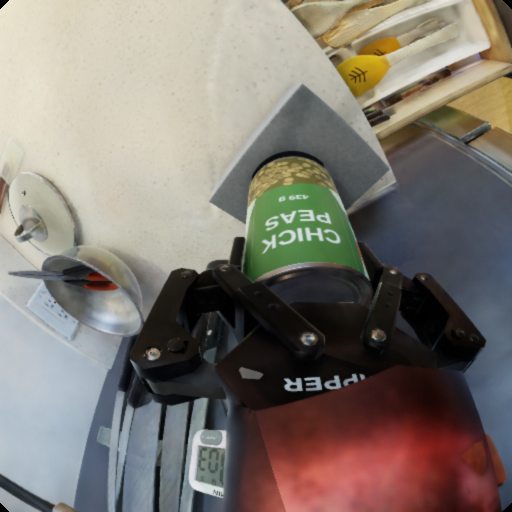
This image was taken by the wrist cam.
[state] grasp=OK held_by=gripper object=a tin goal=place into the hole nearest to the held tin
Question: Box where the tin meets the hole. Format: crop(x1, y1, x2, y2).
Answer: crop(190, 130, 410, 350)
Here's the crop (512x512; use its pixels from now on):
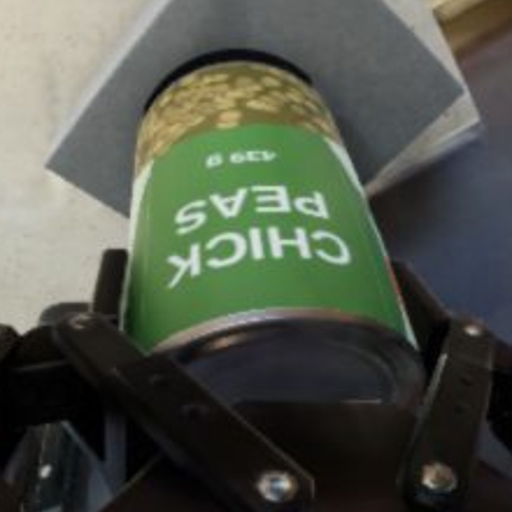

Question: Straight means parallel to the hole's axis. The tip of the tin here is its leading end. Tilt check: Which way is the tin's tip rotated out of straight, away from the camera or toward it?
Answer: The tip is rotated 7.1° toward the camera.
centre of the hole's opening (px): (237, 143)
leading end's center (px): (237, 151)
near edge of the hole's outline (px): (218, 50)
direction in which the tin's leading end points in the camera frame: [0.02, -0.74, 0.67]
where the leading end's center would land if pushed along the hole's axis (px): (236, 142)
